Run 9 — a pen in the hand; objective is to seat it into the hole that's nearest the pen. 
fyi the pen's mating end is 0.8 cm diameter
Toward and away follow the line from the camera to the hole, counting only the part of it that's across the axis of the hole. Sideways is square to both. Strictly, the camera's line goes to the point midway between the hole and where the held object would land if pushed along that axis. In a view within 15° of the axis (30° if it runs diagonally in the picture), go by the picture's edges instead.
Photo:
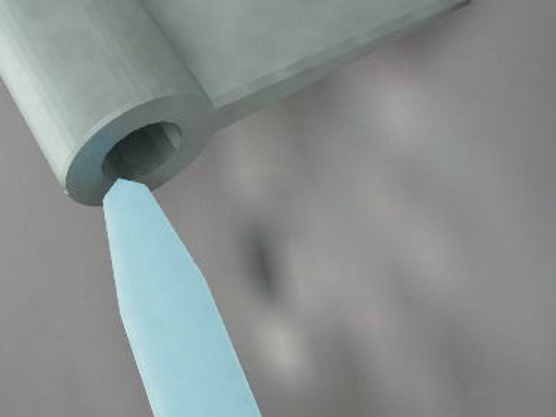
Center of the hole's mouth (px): (141, 152)
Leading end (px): (118, 178)
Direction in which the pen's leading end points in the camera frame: [-0.25, -0.73, 0.63]
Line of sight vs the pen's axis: 59°
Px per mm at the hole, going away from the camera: 5.0
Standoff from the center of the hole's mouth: 1.1 mm
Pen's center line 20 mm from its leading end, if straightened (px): (224, 358)
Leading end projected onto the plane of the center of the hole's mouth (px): (113, 169)

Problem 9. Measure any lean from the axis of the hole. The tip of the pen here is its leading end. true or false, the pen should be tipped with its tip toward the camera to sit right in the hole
true

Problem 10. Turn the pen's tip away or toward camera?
toward

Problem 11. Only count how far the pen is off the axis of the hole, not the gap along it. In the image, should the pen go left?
No

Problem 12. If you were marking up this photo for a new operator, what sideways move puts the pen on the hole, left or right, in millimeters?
Right, 3.2 mm

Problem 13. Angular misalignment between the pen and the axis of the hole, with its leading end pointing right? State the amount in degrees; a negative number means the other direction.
9

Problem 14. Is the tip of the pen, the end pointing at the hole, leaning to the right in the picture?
Yes
